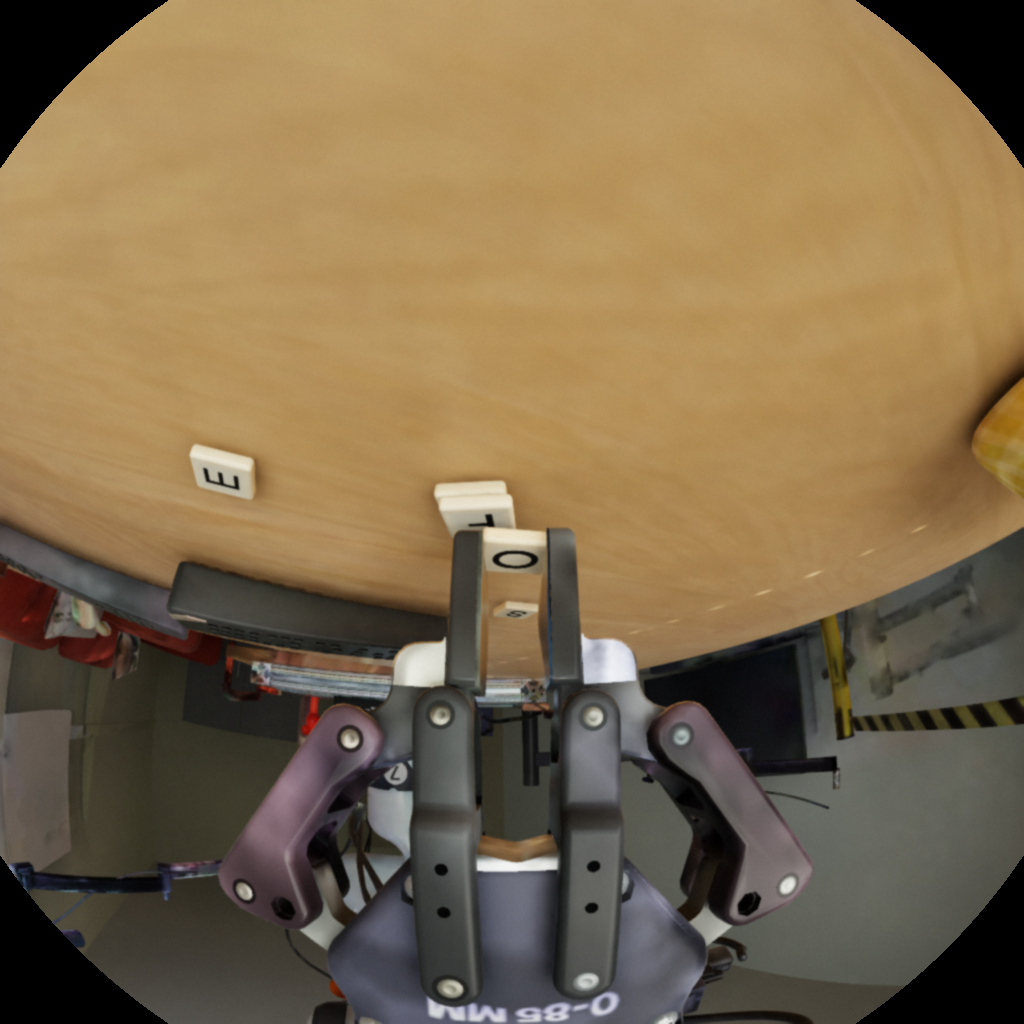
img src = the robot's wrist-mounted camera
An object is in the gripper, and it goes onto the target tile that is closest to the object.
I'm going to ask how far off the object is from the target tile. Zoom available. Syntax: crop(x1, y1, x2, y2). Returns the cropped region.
crop(350, 420, 640, 710)
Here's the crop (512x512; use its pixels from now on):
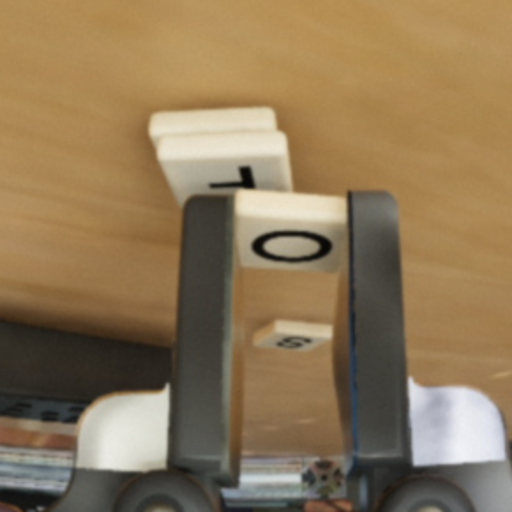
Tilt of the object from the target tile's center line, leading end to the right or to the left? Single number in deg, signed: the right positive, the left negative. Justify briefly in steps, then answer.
Leading end at [291, 221]
10 mm back along its center line: [291, 284]
If it were straight, that would be at [292, 286]
The difference has a component of 0.8 px to the left
At about 7.06 px/mm, that's 0.8 / 7.06 = 0.1 mm
Its back end leans asin(0.1 / 10) = 1° that way, so its leading end points to the right
=> 1
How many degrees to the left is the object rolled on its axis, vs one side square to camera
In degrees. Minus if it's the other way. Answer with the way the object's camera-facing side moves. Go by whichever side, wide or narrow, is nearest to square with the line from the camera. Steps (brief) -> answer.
Across its leading end, its midline runs from [227, 216] to [353, 226]
Square to the camera, that would run from [227, 221] to [354, 221]
So it's rolled about 10° to the right
=> -10
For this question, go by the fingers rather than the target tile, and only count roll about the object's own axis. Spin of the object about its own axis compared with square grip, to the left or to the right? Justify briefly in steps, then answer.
Across its leading end, its midline runs from [227, 216] to [353, 226]
Square in the fingers, that would run from [227, 221] to [354, 221]
So it's rolled about 9° to the right
=> Right
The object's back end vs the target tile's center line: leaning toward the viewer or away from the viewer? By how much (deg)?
4° toward
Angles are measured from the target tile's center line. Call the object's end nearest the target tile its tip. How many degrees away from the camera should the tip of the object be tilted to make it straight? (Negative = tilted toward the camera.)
-4°
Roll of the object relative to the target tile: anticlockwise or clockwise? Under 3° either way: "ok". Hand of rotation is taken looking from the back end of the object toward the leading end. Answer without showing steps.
Clockwise
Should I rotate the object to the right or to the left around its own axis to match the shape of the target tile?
Left
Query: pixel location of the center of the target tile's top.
[227, 184]
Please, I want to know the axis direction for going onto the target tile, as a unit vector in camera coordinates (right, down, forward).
[-0.01, -0.88, 0.47]
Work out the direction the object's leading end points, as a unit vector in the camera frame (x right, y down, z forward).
[0.00, -0.85, 0.52]
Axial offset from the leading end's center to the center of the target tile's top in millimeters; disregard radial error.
6.1 mm
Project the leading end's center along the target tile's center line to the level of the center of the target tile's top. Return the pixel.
[290, 184]
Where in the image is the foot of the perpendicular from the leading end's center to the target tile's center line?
[226, 222]
